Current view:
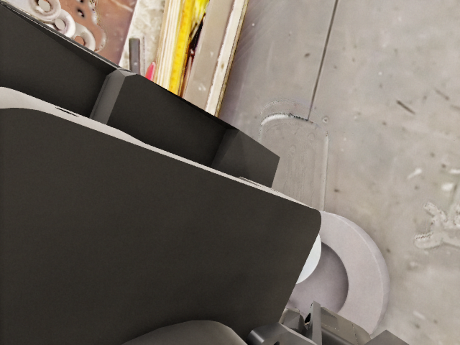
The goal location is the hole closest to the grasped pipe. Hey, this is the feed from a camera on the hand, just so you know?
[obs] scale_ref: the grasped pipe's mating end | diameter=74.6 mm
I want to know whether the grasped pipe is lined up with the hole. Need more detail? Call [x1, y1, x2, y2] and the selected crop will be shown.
[180, 105, 420, 345]
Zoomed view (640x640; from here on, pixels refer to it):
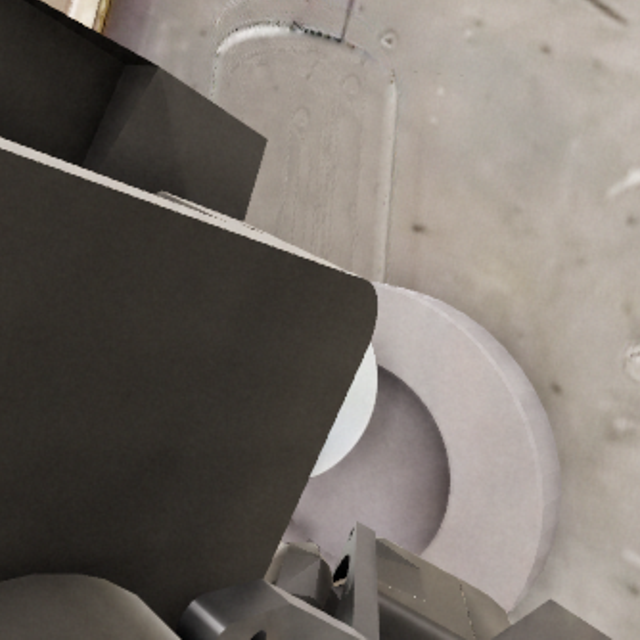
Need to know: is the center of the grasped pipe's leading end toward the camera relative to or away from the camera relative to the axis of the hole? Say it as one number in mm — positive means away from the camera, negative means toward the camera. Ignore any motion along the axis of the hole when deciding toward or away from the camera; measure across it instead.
14
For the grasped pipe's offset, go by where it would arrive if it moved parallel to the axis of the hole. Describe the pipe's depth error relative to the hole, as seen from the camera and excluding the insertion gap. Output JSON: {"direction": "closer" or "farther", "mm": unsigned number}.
{"direction": "farther", "mm": 14}
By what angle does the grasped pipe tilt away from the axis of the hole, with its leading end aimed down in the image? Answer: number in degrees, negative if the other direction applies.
2
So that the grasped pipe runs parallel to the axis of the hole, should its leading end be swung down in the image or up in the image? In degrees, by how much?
Up, 2°
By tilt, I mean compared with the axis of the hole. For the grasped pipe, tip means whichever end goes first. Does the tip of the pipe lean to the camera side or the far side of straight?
It leans to the far side, by 2°.
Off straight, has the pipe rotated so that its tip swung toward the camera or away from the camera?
Away from the camera
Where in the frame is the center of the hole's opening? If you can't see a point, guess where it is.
(339, 462)
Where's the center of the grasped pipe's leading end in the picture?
(277, 375)
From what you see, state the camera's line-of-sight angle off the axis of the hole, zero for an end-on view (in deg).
24°
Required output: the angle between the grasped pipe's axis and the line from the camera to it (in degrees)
25°
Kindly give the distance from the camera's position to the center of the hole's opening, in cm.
30.7 cm
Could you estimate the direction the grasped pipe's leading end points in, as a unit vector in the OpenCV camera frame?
[0.58, 0.23, 0.78]
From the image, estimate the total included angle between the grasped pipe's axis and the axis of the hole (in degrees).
3°
